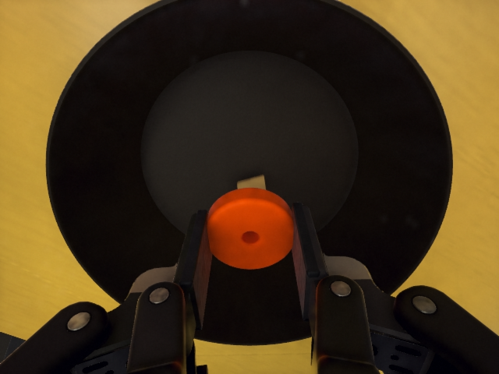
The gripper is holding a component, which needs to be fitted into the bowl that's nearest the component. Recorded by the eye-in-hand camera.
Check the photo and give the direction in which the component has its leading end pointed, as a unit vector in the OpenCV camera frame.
[-0.01, -0.52, 0.85]
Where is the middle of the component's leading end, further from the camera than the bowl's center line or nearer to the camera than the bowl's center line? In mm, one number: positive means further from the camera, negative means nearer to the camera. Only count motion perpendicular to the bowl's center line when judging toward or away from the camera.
0
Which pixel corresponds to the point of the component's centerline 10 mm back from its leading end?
(250, 238)
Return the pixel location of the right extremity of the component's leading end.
(293, 222)
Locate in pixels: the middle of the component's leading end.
(250, 222)
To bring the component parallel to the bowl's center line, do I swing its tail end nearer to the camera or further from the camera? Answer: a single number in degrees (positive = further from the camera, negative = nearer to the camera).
-5
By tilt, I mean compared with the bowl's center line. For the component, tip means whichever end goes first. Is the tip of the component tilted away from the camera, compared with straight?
No
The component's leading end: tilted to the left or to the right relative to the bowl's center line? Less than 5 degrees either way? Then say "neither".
neither
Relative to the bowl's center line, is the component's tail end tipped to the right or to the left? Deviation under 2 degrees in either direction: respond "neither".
neither
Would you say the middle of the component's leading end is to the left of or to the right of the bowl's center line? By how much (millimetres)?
right, 1 mm
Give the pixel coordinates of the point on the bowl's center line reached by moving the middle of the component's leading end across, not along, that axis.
(248, 221)
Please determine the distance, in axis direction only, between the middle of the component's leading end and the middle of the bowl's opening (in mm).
3 mm
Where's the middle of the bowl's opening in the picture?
(248, 217)
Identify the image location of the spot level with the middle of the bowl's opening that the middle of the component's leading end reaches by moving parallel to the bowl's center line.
(250, 218)
